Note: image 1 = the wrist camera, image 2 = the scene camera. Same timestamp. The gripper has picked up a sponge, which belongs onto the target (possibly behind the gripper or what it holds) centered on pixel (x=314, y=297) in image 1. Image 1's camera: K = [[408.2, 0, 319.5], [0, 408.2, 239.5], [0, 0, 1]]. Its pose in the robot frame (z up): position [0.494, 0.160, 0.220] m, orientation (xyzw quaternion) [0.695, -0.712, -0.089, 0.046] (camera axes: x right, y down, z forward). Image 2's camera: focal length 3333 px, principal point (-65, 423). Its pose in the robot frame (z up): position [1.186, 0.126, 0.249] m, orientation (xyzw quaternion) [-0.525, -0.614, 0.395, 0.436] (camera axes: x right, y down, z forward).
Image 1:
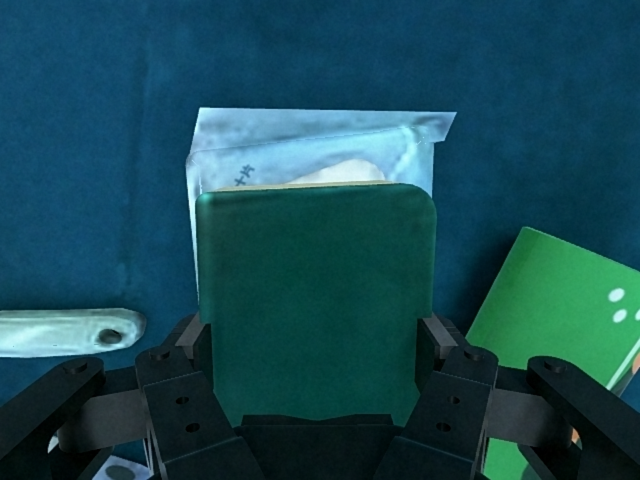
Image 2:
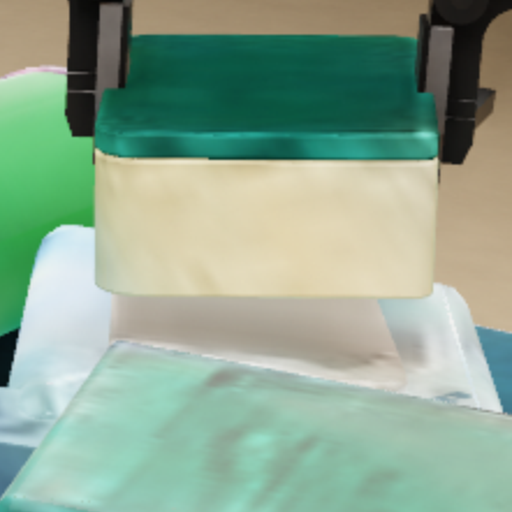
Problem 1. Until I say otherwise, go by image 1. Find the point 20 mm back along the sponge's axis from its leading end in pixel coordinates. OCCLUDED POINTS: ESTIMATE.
(314, 331)
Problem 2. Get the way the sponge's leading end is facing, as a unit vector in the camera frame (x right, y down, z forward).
[-0.07, -0.17, 0.98]
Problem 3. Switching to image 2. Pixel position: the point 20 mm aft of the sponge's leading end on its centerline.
(267, 151)
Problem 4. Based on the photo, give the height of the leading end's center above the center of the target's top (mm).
18.2
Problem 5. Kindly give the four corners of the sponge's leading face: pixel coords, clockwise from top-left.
(115, 177), (419, 182), (438, 303), (91, 296)
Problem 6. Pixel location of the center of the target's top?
(254, 311)
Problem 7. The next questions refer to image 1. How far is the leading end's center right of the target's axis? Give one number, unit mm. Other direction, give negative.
0.3
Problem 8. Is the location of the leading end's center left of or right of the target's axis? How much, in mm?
0.3 mm right
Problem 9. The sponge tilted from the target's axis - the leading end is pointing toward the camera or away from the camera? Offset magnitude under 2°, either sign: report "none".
away
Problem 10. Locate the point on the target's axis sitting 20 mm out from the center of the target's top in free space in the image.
(310, 313)
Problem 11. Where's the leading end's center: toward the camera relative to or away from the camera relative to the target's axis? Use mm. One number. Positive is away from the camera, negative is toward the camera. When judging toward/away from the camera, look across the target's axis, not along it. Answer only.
0.3
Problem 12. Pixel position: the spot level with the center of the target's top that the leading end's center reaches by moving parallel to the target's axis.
(314, 297)
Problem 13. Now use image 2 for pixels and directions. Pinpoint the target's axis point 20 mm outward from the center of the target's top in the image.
(267, 229)
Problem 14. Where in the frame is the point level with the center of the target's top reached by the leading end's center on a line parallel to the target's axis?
(254, 310)
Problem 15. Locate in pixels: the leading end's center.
(265, 236)
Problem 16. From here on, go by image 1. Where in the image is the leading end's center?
(311, 312)
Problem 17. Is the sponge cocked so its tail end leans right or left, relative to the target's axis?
right
